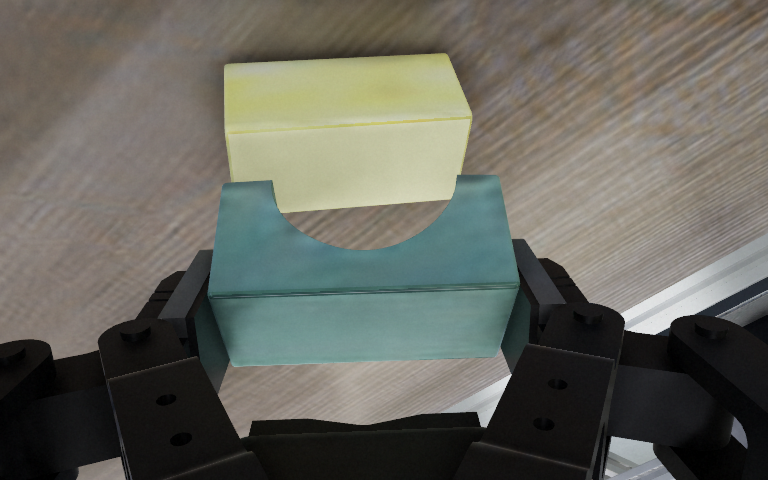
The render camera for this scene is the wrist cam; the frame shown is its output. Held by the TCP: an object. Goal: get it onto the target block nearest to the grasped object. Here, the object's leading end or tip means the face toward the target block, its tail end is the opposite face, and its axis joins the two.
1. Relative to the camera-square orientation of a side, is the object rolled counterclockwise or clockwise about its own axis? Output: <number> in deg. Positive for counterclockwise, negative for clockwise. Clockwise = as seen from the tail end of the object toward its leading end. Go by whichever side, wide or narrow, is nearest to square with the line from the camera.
0

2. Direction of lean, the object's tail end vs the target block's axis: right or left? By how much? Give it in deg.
Left, 7°

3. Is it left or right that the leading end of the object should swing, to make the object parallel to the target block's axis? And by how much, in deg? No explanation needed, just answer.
Left, 7°

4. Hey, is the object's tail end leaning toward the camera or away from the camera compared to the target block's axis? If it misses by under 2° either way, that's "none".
Away

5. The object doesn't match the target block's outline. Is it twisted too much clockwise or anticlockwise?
anticlockwise

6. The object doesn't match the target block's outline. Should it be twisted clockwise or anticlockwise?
clockwise

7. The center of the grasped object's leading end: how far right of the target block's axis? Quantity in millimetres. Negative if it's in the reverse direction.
0.3

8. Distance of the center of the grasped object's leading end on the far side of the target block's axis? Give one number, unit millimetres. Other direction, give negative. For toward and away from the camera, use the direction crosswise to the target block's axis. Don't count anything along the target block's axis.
0.2

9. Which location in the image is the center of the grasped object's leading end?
[361, 220]

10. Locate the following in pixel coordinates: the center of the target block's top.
[350, 170]

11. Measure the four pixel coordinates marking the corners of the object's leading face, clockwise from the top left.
[219, 180], [499, 172], [482, 254], [242, 261]

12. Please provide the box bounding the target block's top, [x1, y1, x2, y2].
[220, 116, 474, 220]

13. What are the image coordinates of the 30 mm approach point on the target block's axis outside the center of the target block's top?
[367, 260]

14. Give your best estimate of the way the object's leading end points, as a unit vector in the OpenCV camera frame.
[-0.04, -0.79, 0.61]

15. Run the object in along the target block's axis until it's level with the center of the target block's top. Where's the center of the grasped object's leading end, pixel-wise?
[352, 170]
